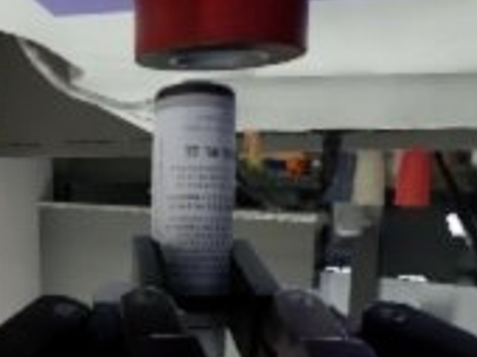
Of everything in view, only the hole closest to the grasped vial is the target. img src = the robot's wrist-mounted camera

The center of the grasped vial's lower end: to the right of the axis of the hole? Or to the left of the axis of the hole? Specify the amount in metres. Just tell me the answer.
Left, 0.007 m

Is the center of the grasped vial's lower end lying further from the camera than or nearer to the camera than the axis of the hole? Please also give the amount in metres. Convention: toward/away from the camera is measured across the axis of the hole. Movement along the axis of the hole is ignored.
Hard to tell from this view: probably between 0.026 m nearer and 0.003 m nearer. A closer look or another angle would help.

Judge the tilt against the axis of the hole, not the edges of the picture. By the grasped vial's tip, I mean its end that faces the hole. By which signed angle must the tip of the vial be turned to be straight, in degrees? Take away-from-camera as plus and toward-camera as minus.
-10°

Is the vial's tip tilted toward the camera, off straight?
No.

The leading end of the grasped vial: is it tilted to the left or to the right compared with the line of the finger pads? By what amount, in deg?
0°

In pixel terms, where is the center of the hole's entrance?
[218, 59]

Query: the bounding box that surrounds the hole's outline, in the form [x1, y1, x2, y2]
[174, 52, 263, 66]

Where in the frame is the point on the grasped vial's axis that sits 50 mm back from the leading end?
[191, 261]

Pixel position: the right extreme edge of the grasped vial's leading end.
[235, 90]

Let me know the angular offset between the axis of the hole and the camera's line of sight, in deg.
81°

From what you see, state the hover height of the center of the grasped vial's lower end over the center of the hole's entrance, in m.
0.010 m

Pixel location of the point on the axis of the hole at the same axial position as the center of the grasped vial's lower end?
[218, 94]

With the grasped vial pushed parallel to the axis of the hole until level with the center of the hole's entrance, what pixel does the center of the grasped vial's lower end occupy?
[195, 54]
